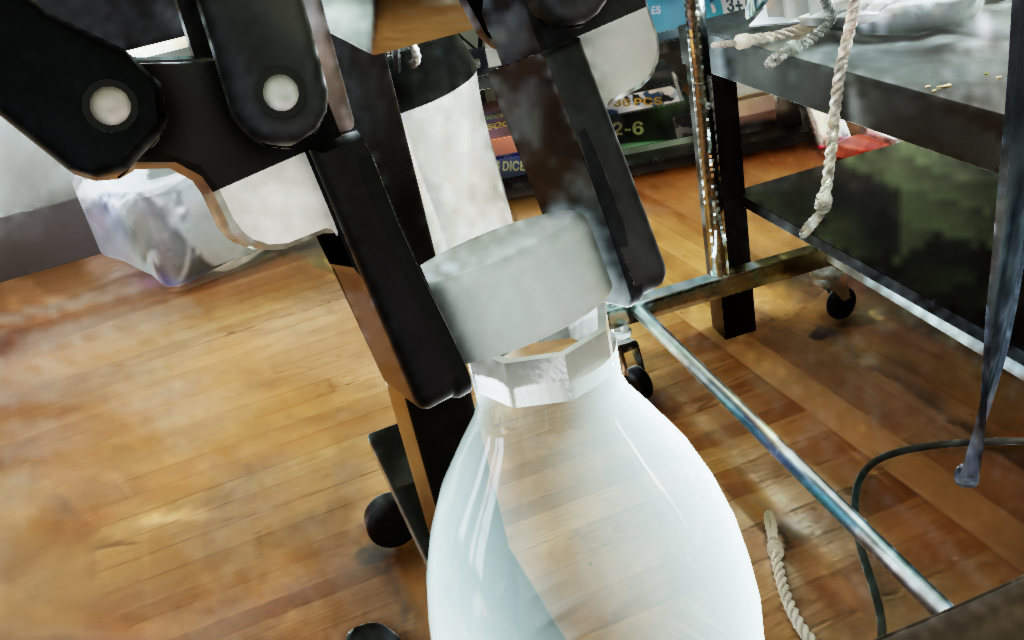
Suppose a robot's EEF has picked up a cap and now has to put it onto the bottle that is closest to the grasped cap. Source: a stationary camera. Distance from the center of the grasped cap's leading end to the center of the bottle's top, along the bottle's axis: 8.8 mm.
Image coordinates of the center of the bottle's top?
(536, 325)
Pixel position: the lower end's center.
(518, 320)
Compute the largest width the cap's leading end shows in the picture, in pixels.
201
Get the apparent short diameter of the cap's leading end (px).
49
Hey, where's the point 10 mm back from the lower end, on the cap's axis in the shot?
(493, 258)
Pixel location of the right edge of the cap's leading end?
(612, 284)
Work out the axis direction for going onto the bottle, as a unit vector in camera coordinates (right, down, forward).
[0.19, 0.88, 0.43]
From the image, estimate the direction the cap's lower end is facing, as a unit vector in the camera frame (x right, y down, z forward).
[0.37, 0.90, 0.24]
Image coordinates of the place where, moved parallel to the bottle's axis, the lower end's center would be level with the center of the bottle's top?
(529, 372)
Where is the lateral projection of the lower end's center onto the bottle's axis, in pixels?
(526, 277)
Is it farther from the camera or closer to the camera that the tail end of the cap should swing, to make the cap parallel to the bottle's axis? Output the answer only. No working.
closer
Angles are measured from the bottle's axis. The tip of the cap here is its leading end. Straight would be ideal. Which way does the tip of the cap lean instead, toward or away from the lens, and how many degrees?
Toward the lens, 11.2°
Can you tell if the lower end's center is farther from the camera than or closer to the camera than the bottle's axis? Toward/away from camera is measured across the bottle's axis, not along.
closer
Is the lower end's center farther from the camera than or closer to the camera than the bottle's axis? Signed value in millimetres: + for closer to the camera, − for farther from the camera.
15.3
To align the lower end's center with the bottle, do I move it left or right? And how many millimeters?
2.7 mm right
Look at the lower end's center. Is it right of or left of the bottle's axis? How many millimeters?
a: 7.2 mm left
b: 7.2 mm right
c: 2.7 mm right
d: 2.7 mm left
d
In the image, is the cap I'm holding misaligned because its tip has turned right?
Yes
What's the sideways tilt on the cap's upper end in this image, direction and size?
Left, 9.8°
